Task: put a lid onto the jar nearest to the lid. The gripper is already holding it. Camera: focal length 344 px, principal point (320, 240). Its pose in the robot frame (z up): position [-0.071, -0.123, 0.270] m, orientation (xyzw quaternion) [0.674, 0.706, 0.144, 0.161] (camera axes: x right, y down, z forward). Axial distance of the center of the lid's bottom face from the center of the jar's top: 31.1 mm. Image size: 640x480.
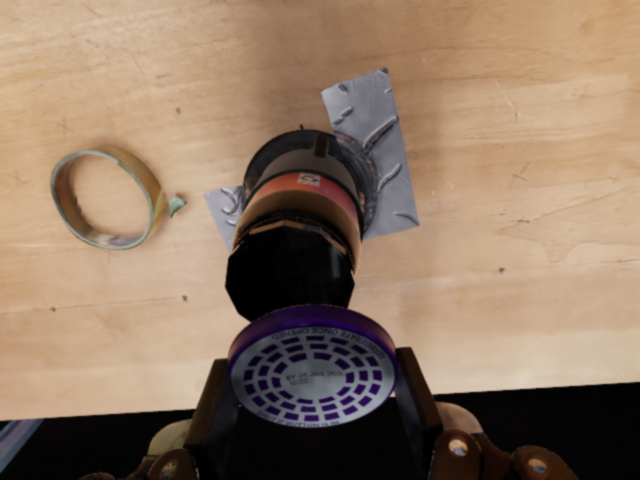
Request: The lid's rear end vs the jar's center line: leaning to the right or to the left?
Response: Right

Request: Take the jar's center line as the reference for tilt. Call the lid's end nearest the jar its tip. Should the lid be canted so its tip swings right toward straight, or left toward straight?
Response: Right

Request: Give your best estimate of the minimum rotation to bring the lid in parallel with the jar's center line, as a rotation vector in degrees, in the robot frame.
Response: [4, -9, 0]

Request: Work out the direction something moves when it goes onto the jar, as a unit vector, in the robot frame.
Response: [0.00, 0.00, -1.00]

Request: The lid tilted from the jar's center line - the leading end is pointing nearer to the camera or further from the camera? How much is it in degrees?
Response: 8° nearer

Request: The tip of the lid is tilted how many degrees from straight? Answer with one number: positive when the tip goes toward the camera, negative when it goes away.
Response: +8°

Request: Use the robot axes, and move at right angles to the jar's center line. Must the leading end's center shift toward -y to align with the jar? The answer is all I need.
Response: Yes

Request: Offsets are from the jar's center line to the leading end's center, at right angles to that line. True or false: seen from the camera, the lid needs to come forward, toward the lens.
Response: True

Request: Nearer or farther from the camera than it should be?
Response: farther

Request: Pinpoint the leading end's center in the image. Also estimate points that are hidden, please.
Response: (312, 364)

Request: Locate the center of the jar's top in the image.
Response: (289, 286)

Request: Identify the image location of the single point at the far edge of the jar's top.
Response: (283, 336)

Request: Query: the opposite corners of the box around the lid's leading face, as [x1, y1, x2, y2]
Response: [227, 303, 396, 410]

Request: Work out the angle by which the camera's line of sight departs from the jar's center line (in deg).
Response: 33

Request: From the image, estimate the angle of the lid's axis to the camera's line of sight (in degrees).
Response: 54

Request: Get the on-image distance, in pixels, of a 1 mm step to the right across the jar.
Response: 2.2

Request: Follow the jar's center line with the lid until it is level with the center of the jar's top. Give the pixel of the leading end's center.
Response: (316, 316)
